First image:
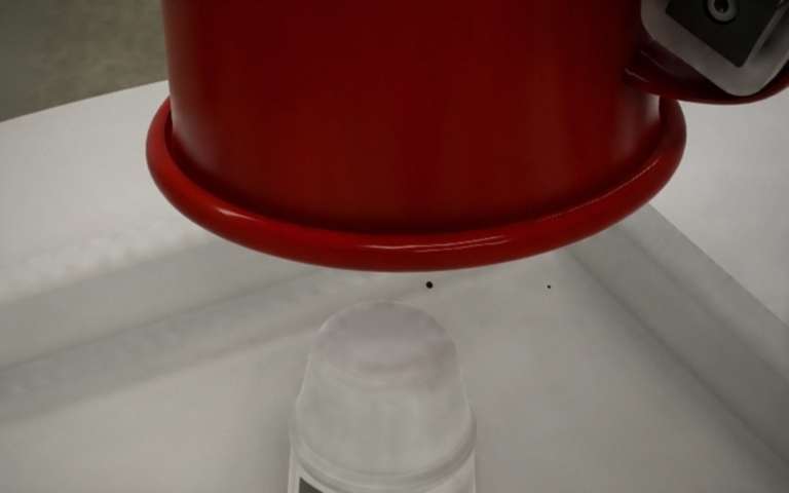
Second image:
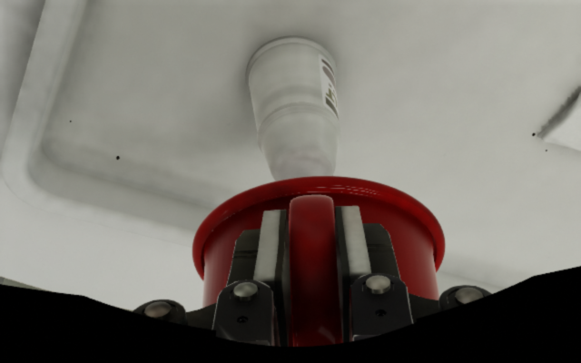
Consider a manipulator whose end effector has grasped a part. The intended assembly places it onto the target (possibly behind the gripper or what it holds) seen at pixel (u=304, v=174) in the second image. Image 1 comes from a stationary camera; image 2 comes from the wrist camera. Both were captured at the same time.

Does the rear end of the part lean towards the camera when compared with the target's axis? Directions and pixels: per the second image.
No

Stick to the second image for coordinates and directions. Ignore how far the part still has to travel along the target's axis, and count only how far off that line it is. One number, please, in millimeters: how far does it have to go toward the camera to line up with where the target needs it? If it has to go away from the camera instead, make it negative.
-5.8 mm

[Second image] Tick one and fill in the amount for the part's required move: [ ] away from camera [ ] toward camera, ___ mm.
Away from camera, 5.8 mm

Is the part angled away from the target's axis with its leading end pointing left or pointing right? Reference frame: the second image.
Right

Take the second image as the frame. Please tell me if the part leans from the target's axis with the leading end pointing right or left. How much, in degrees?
Right, 4 degrees
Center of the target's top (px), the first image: (385, 334)
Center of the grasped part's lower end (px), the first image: (416, 142)
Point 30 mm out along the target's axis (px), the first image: (389, 206)
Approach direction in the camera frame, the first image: [-0.03, 0.80, 0.59]
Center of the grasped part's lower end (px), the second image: (317, 249)
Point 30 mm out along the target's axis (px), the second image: (310, 227)
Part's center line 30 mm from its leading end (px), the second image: (320, 323)
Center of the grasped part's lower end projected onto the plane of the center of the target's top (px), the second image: (307, 163)
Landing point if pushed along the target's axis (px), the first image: (407, 349)

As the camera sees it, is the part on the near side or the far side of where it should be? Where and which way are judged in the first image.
the near side

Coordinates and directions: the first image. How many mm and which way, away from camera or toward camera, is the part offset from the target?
4.2 mm toward the camera.

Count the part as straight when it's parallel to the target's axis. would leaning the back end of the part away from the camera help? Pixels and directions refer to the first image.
no

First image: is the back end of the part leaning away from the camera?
yes
